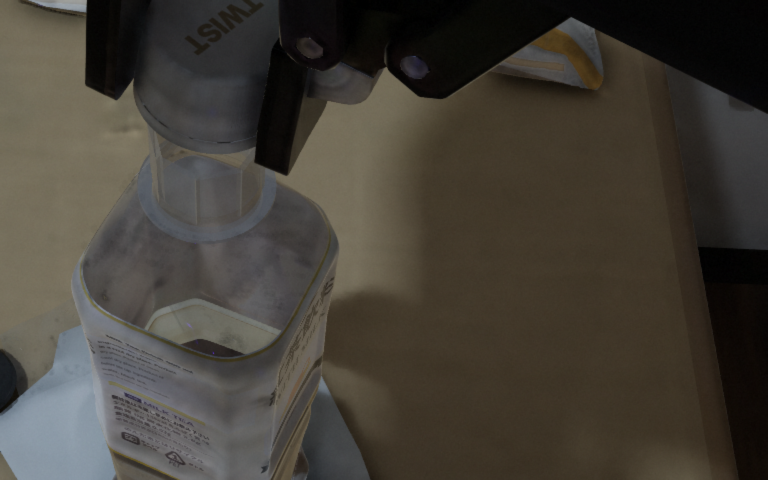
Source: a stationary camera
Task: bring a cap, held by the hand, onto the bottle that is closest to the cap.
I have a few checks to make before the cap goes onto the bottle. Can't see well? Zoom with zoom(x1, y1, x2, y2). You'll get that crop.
zoom(40, 0, 390, 350)
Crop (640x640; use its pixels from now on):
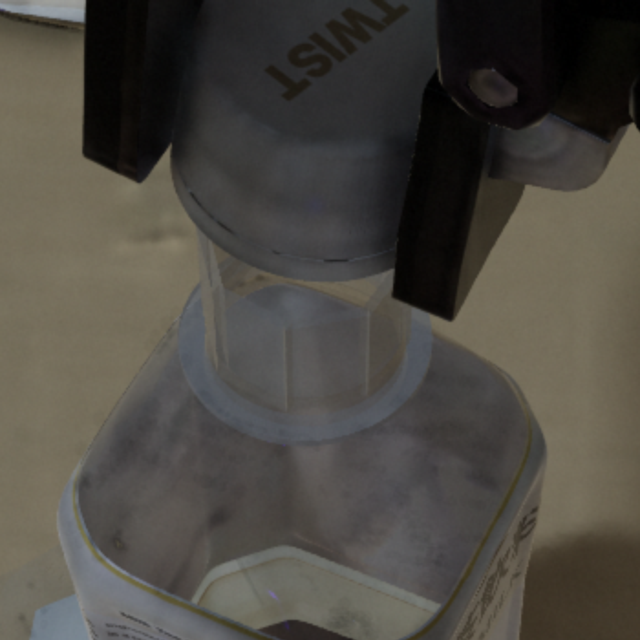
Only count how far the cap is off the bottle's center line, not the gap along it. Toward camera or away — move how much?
6.4 mm away from the camera.
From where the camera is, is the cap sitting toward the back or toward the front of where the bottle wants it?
front
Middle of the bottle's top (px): (306, 242)
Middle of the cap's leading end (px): (314, 168)
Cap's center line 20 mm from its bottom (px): (332, 50)
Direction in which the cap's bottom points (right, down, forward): [-0.21, 0.53, 0.82]
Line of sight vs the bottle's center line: 37°
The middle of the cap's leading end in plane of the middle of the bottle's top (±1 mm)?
No
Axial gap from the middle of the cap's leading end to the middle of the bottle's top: 0.0223 m
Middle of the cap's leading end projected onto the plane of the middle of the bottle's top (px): (315, 284)
